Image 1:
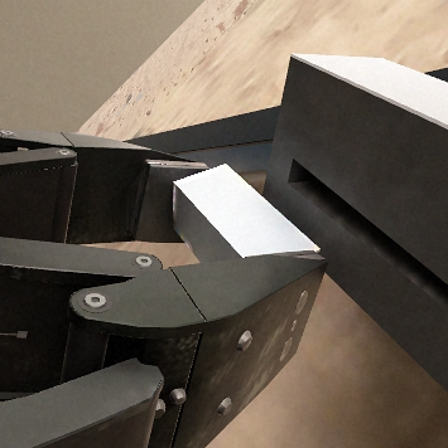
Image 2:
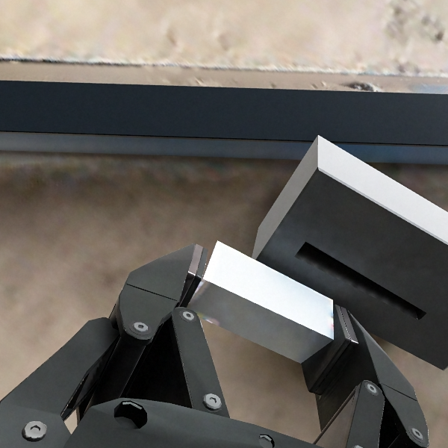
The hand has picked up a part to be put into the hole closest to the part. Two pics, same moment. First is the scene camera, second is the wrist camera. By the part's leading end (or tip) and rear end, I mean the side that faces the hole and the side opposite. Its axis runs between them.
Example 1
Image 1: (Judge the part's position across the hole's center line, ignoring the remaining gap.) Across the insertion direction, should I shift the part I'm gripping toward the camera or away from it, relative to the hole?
I should shift it toward the camera.
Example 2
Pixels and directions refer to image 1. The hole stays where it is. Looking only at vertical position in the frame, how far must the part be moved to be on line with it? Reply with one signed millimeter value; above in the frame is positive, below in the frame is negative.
-7.6 mm
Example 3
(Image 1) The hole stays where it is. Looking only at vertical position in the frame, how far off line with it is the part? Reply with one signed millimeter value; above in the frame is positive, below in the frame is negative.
+7.6 mm
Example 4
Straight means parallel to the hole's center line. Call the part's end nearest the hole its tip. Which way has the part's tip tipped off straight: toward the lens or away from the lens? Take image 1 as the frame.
Toward the lens, by 3°.
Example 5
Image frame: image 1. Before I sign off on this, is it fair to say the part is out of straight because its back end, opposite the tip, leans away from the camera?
Yes
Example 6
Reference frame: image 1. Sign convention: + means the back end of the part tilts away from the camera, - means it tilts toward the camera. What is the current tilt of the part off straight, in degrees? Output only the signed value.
+3
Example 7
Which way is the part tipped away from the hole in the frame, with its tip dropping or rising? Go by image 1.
rising
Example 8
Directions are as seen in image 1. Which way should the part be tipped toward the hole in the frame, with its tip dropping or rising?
dropping
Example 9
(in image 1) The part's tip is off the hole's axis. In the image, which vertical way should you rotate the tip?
Down
